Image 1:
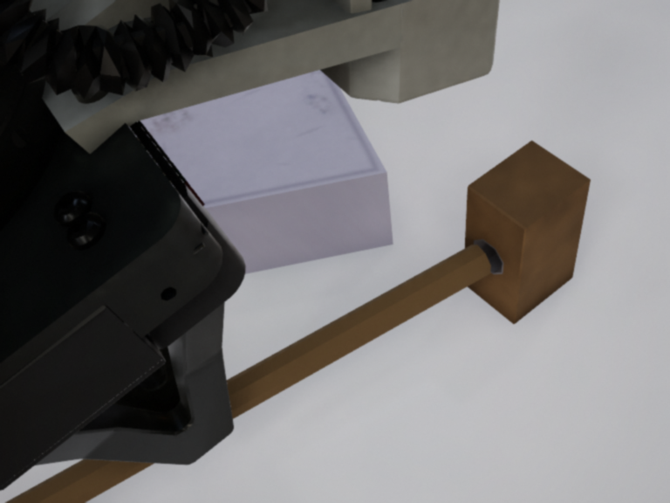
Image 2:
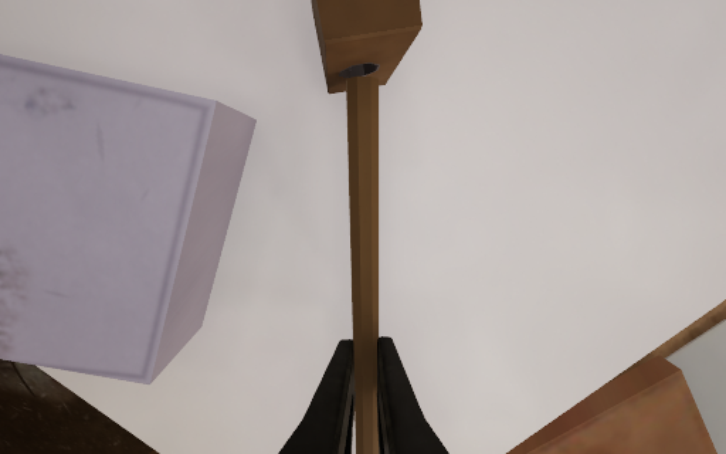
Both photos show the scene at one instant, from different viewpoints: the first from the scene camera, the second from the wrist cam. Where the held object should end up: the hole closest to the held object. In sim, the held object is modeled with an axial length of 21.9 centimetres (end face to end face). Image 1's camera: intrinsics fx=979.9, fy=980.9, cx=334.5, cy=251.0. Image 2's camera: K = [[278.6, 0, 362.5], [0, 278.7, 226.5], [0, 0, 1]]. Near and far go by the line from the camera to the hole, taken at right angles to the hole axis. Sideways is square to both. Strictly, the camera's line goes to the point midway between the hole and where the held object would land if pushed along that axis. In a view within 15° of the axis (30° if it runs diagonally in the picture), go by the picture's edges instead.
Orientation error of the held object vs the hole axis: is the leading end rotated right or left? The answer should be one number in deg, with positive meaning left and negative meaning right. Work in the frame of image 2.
-9.3
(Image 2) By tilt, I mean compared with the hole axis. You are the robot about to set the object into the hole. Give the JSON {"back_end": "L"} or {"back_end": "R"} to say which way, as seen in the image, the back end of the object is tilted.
{"back_end": "L"}
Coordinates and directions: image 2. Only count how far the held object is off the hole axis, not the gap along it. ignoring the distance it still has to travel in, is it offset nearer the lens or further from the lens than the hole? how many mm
nearer the lens, 1.6 mm
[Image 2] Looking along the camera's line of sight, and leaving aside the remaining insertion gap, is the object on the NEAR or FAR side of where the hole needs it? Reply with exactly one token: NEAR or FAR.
NEAR
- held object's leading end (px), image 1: x=481, y=259
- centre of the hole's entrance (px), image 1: x=488, y=257
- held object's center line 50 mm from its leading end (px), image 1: x=319, y=349
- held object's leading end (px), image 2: x=362, y=80
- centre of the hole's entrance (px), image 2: x=359, y=70
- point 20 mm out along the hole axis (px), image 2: x=371, y=146
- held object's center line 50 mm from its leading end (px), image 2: x=364, y=256
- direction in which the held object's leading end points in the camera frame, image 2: [-0.01, -0.97, -0.24]
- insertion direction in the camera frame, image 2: [-0.18, -0.96, -0.23]
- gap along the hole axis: 2.9 mm
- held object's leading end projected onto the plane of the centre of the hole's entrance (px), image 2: x=360, y=68
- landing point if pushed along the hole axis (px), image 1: x=488, y=253
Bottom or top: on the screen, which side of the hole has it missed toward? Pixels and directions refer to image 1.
top
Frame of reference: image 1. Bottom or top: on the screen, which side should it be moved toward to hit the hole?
bottom
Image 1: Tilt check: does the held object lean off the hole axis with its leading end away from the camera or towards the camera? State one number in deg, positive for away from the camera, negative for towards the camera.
-5.8
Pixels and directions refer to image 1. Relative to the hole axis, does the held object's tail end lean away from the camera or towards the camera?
away
